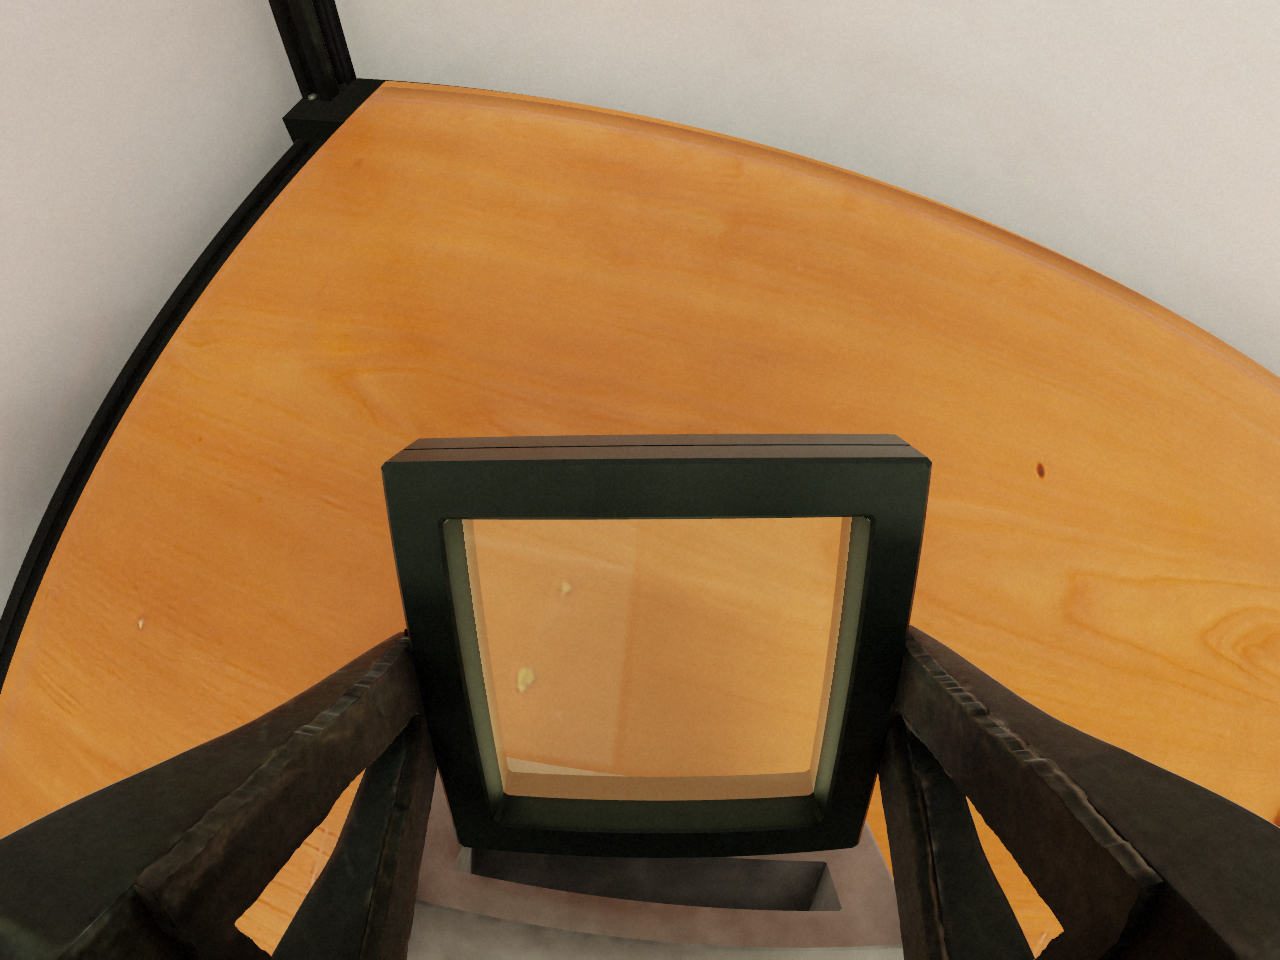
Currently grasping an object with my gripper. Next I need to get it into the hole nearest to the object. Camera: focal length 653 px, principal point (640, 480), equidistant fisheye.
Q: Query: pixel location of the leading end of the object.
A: (658, 831)

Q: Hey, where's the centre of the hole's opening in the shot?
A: (651, 875)

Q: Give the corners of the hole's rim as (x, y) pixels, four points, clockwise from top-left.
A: (472, 822), (826, 861), (842, 910), (451, 869)

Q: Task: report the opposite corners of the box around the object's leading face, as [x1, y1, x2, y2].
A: [458, 797, 858, 849]

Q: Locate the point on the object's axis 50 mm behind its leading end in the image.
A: (657, 584)

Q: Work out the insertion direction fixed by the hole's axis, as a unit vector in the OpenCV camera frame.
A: [-0.13, 0.98, 0.13]

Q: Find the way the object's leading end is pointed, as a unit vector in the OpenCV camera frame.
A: [0.02, 0.95, 0.30]

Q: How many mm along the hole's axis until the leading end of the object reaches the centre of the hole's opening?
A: 11.4 mm

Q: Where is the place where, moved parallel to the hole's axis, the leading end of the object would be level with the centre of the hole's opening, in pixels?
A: (649, 876)

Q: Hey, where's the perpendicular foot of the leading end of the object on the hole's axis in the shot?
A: (660, 830)

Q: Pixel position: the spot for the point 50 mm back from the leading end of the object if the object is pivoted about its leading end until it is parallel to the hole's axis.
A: (705, 566)

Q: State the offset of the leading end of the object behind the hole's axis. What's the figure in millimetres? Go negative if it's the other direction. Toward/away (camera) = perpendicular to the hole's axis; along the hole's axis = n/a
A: -0.5

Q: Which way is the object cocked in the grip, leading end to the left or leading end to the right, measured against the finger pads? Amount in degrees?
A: 0 degrees

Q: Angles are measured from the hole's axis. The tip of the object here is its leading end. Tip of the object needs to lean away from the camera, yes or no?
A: No

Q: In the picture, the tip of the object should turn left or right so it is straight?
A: left

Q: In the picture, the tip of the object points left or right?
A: right
